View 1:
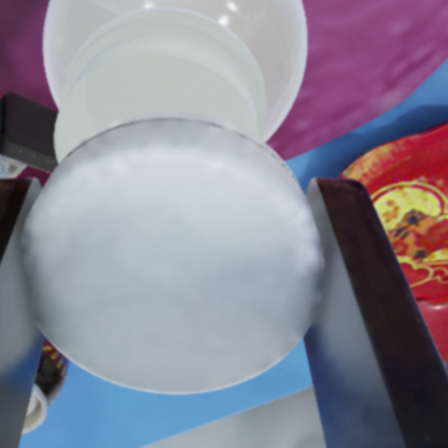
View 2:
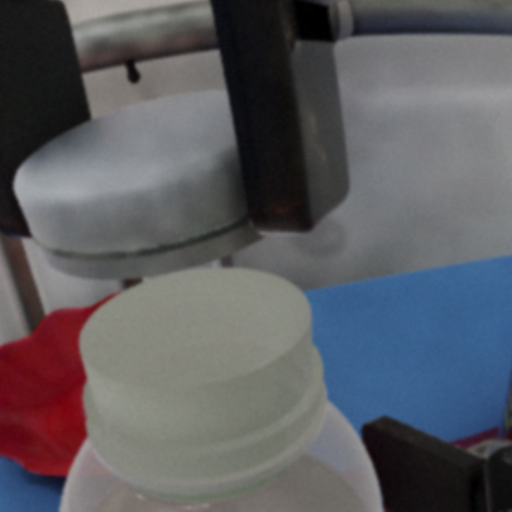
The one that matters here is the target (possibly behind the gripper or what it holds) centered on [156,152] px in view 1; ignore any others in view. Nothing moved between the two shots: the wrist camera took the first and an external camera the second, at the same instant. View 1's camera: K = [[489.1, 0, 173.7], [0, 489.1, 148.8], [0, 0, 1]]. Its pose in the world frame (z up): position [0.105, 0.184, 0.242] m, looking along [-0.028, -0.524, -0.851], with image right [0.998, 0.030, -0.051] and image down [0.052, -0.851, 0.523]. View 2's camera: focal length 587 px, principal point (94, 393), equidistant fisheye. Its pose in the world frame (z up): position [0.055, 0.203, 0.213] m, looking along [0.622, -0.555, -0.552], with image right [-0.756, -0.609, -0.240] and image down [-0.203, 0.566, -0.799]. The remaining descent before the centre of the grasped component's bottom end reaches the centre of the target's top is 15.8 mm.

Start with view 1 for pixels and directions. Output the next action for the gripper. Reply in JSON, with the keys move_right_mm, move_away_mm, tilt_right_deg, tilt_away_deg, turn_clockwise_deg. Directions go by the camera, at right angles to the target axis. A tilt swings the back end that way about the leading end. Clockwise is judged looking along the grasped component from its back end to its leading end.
{"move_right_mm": -4.2, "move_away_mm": -4.2, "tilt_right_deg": 1, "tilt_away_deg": 7, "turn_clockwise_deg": 0}

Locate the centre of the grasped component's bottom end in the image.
(173, 236)

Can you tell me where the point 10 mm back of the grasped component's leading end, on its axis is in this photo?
(169, 281)

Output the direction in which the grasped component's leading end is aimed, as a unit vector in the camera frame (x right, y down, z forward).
[0.05, -0.41, 0.91]

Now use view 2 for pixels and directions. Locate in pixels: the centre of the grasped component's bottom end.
(167, 206)

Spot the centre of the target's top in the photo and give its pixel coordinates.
(192, 317)

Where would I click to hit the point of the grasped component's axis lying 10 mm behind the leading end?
(149, 143)

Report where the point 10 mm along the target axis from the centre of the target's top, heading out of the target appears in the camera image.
(181, 256)

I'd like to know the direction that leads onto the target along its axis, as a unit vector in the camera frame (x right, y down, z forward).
[0.24, 0.80, 0.55]

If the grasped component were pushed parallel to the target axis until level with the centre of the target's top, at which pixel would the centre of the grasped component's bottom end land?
(186, 300)

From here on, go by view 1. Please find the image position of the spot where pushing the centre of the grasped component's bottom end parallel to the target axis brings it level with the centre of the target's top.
(178, 175)

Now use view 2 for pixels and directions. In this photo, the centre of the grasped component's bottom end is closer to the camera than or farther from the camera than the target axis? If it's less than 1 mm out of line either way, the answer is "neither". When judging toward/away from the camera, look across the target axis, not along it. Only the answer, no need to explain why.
farther

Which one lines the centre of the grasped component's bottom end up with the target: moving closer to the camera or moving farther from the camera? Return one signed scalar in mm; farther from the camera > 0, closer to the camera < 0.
-5.9

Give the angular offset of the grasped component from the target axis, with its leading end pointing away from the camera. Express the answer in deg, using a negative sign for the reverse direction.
6

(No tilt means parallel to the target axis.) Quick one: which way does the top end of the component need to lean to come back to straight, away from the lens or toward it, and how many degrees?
Away from the lens, 6°

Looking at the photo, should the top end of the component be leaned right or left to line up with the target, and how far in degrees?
Right, 4°

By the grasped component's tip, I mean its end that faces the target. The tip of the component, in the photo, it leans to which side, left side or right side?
right
